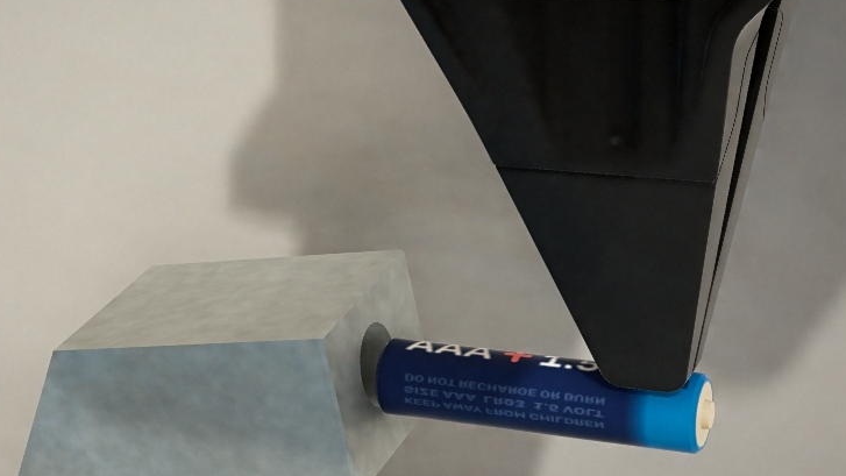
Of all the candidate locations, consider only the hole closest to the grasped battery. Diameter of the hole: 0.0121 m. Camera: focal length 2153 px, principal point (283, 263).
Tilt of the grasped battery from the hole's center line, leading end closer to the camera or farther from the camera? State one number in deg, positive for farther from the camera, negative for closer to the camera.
-4

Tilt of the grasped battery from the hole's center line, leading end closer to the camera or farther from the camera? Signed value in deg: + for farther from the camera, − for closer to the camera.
-4

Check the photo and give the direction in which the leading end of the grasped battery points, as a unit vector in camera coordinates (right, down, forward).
[-0.91, -0.09, 0.41]

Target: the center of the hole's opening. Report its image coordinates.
(378, 364)

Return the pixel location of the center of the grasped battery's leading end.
(387, 375)

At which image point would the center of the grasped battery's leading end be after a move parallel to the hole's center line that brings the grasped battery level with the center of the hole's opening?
(379, 375)

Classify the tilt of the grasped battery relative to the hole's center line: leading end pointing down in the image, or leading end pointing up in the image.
up

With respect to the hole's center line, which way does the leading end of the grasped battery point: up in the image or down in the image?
up

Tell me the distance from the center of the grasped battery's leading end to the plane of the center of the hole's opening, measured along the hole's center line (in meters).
0.0013

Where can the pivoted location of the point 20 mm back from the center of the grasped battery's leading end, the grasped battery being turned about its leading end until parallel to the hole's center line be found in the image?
(518, 370)

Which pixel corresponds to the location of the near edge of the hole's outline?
(360, 365)
